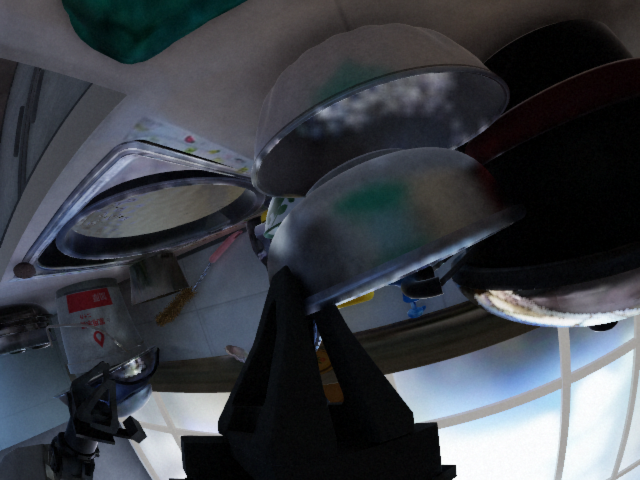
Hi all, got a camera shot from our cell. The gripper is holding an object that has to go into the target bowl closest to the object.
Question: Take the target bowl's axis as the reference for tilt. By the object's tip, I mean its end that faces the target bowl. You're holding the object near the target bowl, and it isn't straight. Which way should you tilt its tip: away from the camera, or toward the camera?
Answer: toward

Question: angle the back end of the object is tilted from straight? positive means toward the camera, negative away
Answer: +9°

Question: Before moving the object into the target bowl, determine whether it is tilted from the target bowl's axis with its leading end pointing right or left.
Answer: left

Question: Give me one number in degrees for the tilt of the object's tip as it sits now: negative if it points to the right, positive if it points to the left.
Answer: +7°

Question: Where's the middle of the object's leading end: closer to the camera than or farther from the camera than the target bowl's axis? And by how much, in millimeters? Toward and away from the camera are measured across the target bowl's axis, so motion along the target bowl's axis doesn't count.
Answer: Unclear from this view: somewhere between 17 mm closer and 7 mm closer. I'd look again from closer, or from another side.
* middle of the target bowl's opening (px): [386, 150]
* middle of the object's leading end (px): [359, 183]
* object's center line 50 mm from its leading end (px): [392, 254]
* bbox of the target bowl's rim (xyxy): [256, 73, 505, 196]
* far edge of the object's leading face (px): [369, 199]
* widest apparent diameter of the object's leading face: 121 px
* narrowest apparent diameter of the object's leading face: 45 px
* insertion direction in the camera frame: [-0.30, -0.95, 0.07]
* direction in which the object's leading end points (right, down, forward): [-0.36, -0.90, 0.24]
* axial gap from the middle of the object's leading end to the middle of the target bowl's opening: 18 mm
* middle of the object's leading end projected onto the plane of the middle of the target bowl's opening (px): [350, 158]
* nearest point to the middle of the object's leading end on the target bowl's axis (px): [395, 174]
